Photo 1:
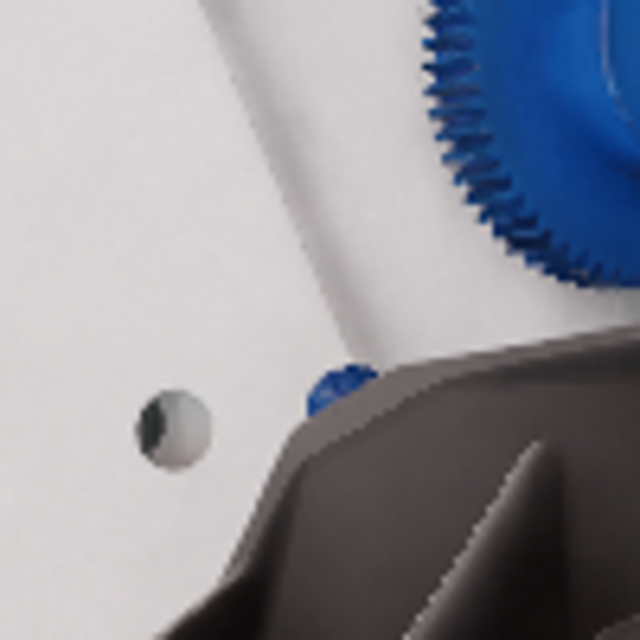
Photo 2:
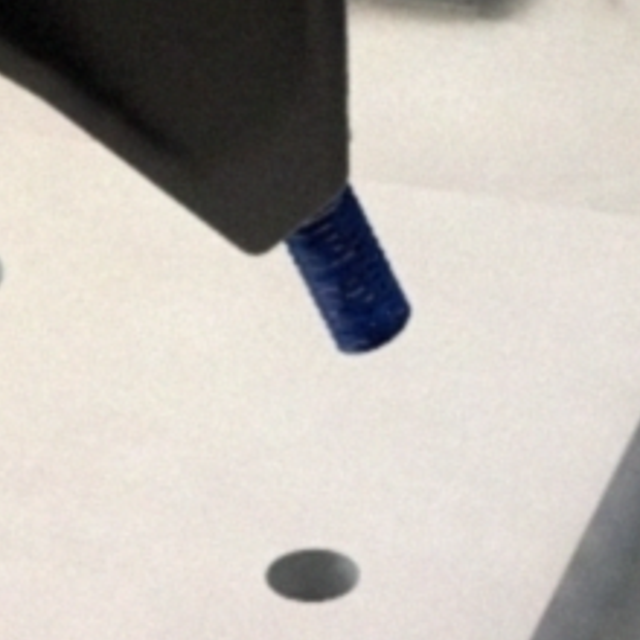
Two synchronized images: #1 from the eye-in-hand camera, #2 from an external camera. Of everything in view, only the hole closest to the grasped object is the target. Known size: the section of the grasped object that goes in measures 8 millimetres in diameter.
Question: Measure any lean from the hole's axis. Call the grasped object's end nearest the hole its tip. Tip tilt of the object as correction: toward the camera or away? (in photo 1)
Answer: As correction, the tip should be tilted 14° toward the camera.
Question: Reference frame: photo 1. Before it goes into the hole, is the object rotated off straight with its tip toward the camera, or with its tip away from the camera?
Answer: It's rotated with its tip away from the camera.
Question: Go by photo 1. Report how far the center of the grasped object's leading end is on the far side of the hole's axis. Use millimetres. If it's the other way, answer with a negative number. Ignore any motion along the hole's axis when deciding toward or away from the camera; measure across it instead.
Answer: 5
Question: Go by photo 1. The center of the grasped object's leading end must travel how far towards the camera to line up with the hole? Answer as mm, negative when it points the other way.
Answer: 5
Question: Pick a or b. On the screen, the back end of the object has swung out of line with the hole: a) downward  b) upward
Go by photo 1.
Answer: a
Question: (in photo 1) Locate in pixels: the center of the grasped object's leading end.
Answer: x=348, y=403
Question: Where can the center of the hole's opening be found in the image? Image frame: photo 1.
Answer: x=176, y=430
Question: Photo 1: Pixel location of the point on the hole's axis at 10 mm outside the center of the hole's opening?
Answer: x=215, y=436
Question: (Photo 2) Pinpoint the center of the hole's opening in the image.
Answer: x=313, y=574
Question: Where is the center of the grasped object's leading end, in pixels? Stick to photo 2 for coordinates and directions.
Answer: x=374, y=328
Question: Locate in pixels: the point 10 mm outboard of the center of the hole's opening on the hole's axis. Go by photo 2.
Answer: x=310, y=488
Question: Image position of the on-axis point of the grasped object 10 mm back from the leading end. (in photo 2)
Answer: x=333, y=245
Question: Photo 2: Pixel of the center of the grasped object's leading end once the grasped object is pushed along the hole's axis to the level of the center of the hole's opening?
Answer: x=381, y=576
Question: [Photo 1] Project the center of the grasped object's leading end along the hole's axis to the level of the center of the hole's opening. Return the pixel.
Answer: x=219, y=392
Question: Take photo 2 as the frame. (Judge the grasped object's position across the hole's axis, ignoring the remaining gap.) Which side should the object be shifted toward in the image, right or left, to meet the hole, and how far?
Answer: Left, 7 mm
